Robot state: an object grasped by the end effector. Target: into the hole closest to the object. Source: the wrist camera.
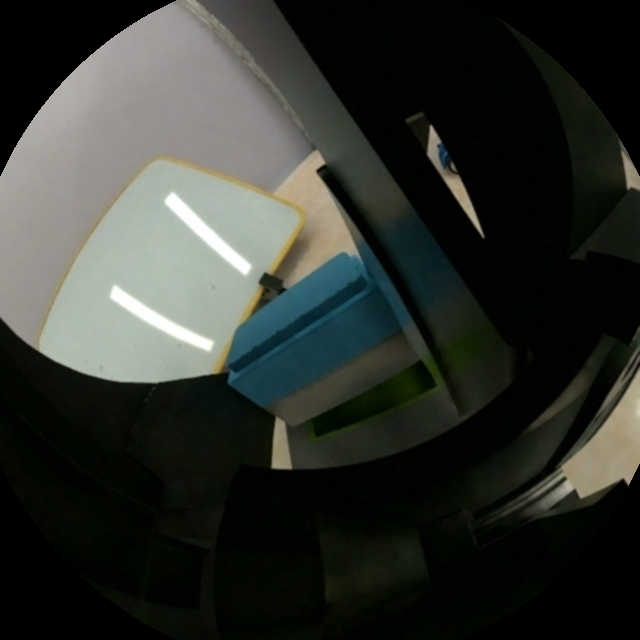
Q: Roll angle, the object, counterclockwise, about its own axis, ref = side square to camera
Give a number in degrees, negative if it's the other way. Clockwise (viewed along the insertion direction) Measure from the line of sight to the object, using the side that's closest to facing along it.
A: -21
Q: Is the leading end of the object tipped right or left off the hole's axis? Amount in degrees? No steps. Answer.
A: right, 4°
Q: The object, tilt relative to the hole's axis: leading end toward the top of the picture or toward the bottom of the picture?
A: down
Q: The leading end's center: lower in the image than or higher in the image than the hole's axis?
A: higher
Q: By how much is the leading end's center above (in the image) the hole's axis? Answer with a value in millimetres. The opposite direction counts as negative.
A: 3.7
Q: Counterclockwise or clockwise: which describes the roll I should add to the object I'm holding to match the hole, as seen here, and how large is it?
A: Clockwise, 4°.
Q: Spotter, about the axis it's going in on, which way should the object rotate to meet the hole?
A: Clockwise
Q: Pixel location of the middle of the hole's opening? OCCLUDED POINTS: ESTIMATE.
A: [363, 385]
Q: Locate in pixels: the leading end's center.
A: [345, 371]
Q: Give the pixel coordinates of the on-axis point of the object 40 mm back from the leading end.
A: [289, 312]
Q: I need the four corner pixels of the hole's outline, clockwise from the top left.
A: [305, 383], [409, 329], [437, 385], [315, 437]
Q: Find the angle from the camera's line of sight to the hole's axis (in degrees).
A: 28°
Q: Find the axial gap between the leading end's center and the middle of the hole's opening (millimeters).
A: 13.4 mm
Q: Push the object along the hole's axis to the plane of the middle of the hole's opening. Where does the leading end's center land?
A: [357, 380]
